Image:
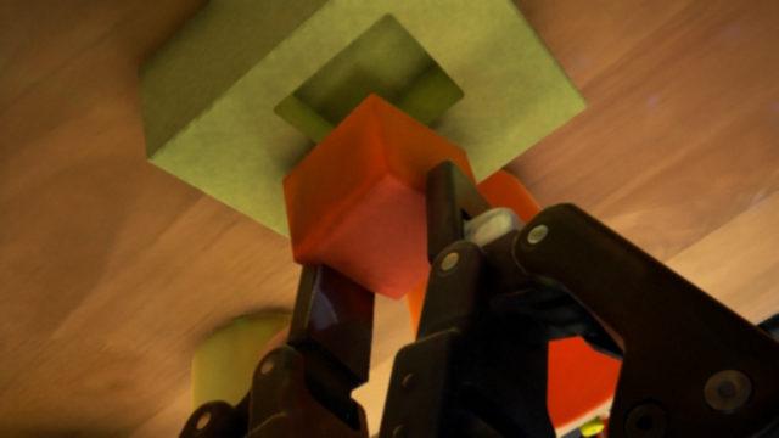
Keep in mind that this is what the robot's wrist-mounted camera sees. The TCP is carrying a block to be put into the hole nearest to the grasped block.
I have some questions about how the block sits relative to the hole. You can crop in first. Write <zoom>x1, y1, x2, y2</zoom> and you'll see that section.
<zoom>140, 0, 540, 400</zoom>
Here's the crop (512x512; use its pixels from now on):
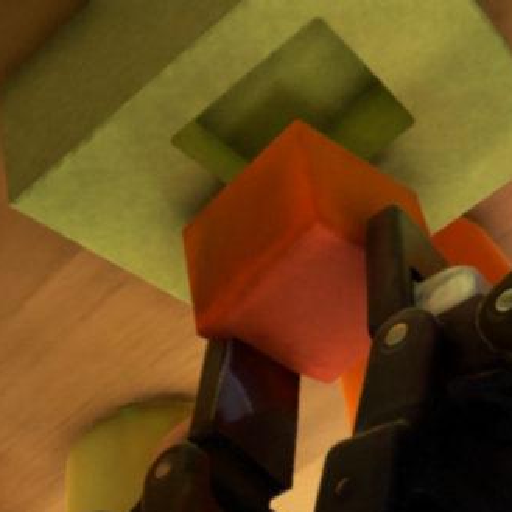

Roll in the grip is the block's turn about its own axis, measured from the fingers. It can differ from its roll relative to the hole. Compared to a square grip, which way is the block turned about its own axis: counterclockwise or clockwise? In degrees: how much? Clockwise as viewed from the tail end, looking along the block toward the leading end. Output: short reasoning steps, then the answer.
Across its leading end, its midline runs from (244, 259) to (362, 155)
Square in the fingers, that would run from (234, 254) to (371, 162)
So it's rolled about 10° counterclockwise
Final answer: Counterclockwise, 10°

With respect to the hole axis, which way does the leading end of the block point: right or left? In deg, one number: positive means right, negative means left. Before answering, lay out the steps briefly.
Leading end at (300, 210)
20 mm back along its center line: (317, 282)
If it were straight, that would be at (327, 279)
The difference has a component of 10.6 px left
At about 5.03 px/mm, that's 10.6 / 5.03 = 2.1 mm
Its tail end leans asin(2.1 / 20) = 6° that way, so its leading end points right
Final answer: 6

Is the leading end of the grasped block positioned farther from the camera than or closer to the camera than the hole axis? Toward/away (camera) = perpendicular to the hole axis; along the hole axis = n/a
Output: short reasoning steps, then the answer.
Leading end at (300, 210), hole at (298, 130)
Gap along the axis ≈ 5.1 mm
Pushed straight in, it lands at (294, 194)
Its miss has a component of 56.8 px farther from the camera
Scale that way ≈ 3.45 px/mm
Offset = 56.8 / 3.45 = 16.5 mm
Final answer: Farther

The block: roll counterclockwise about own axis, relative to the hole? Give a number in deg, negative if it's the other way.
10

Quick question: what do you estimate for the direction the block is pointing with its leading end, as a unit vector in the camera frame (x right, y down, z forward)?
[-0.18, -0.77, 0.62]
